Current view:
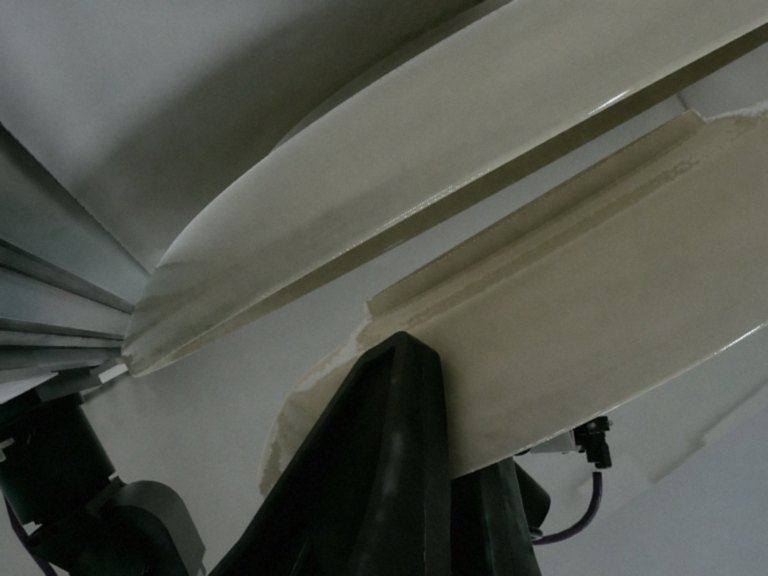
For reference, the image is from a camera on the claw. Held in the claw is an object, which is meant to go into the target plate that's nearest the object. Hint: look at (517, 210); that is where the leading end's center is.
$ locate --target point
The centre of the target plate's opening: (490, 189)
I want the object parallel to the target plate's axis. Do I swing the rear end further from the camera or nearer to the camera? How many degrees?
0°

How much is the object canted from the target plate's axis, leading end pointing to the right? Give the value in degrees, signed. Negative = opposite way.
-3

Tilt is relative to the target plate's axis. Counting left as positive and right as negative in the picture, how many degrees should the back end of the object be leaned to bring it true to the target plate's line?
3°

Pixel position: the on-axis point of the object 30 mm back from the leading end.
(571, 300)

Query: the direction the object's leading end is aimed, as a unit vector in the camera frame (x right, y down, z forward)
[-0.51, -0.86, -0.01]

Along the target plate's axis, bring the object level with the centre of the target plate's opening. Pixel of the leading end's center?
(503, 183)

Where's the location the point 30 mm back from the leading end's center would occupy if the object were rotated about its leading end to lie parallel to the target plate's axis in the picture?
(566, 303)

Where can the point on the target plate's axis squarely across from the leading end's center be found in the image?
(505, 218)

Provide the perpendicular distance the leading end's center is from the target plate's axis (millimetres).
16 mm
